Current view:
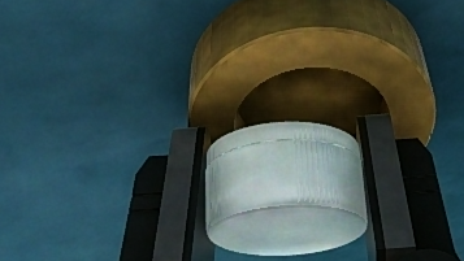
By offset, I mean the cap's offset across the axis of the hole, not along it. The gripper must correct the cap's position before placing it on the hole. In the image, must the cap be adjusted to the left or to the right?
To the right

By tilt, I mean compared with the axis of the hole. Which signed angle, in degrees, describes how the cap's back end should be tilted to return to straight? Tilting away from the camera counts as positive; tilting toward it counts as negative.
-21°
